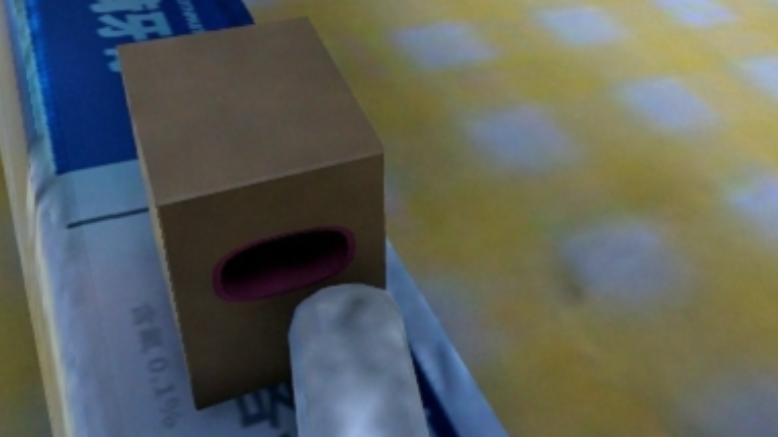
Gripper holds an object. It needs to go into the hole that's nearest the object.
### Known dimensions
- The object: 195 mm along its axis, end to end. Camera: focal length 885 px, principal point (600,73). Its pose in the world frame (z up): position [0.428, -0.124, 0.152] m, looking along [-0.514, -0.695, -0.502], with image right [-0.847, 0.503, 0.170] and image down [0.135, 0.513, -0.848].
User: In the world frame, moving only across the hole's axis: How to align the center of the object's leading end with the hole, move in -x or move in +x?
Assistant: +x
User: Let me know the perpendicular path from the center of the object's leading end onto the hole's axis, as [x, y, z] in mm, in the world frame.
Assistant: [6.6, 0.0, 5.1]
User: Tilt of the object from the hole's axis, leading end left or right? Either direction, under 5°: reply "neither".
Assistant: right
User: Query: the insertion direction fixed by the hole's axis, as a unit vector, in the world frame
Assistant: [0.00, -1.00, 0.00]
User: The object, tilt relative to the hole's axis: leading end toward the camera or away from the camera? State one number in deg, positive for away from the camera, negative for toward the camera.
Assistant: -5
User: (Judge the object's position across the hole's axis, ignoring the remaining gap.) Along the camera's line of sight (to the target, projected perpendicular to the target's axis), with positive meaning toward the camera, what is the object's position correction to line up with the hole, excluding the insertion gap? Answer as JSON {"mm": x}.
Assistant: {"mm": 7}
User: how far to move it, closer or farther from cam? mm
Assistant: closer, 7 mm
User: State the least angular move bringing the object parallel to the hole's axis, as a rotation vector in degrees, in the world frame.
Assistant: [8, 0, 11]
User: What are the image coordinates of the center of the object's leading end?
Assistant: (341,289)
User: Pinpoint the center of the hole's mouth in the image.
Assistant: (286,263)
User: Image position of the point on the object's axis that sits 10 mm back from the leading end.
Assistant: (349,353)
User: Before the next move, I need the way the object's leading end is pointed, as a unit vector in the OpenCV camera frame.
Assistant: [-0.31, -0.64, 0.70]
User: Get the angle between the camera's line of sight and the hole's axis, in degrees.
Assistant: 45°
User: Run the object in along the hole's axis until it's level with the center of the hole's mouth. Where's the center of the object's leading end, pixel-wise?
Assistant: (337,279)
